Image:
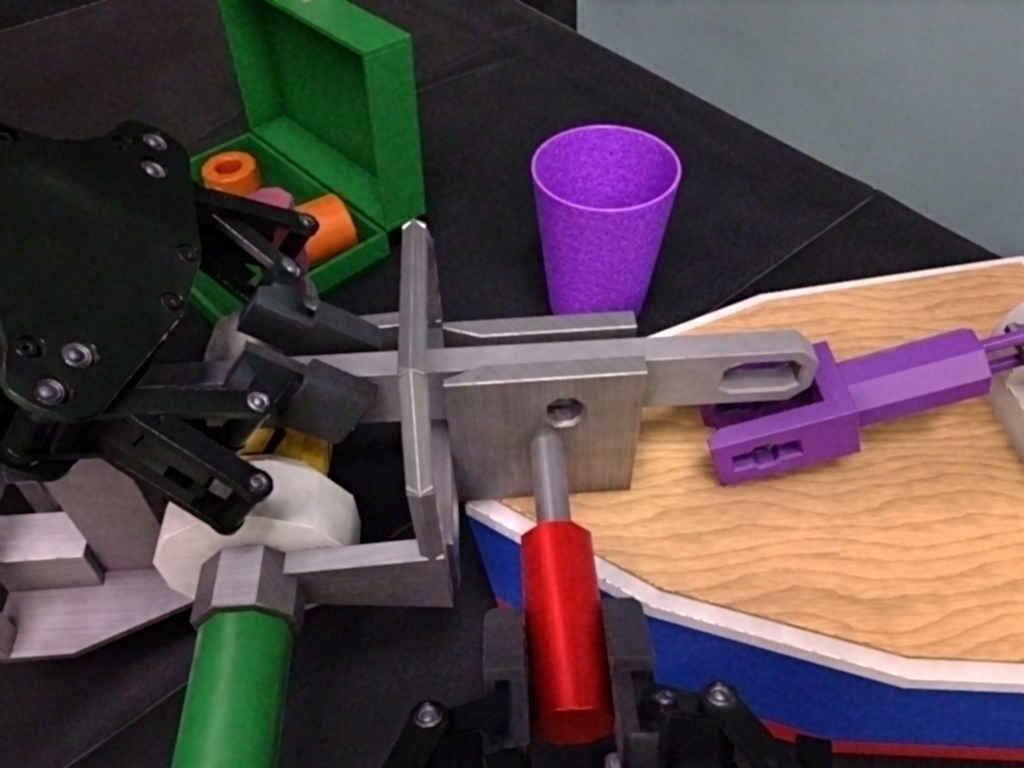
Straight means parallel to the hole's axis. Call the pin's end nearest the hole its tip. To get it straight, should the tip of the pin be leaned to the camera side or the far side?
Lean it 4° to the camera side.
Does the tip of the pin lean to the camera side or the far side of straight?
It leans to the far side, by 4°.
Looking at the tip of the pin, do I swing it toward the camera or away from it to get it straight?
Toward
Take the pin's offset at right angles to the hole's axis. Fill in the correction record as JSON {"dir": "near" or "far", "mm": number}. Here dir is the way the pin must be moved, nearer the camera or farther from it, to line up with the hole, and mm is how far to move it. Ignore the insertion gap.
{"dir": "near", "mm": 4.4}
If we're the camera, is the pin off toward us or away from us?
away from us
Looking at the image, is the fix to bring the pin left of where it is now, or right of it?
The fix is to bring it right.
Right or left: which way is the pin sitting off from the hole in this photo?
left
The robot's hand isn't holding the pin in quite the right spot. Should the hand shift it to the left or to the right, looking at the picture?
It should shift it to the right.
